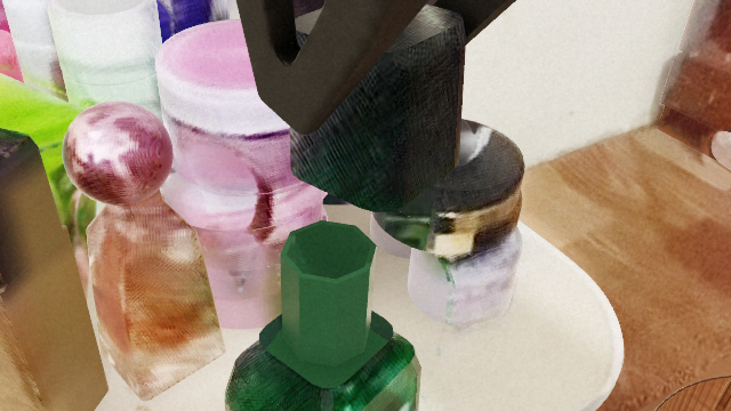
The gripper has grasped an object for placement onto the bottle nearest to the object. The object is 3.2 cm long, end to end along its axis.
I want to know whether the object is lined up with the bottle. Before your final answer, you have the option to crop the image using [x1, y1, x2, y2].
[160, 0, 550, 390]
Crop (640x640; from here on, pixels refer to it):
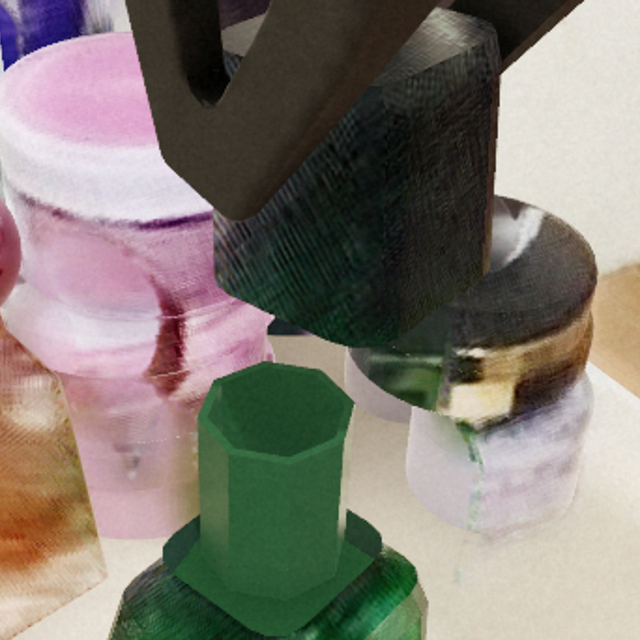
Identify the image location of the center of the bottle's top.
(277,409)
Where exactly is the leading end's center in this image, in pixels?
(352,269)
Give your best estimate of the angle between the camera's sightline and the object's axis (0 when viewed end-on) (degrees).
60
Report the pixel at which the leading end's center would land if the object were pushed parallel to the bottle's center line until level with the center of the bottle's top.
(341,431)
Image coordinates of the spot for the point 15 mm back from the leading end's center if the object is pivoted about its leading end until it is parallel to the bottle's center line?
(359,169)
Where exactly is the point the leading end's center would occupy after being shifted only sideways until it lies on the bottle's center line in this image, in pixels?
(281,249)
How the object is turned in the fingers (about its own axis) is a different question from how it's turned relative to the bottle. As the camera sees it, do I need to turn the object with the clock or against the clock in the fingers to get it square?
with
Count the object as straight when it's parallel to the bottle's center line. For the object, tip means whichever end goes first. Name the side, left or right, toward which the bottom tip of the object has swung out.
right
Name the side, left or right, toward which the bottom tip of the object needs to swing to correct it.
left
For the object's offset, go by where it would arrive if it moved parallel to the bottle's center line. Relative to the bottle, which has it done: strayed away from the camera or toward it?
toward
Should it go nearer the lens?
No
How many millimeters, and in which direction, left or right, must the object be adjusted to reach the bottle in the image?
9.7 mm, left
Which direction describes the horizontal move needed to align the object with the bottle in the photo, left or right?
Left
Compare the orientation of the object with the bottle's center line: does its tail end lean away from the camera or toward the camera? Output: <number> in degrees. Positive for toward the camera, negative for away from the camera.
-3
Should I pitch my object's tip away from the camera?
Yes.
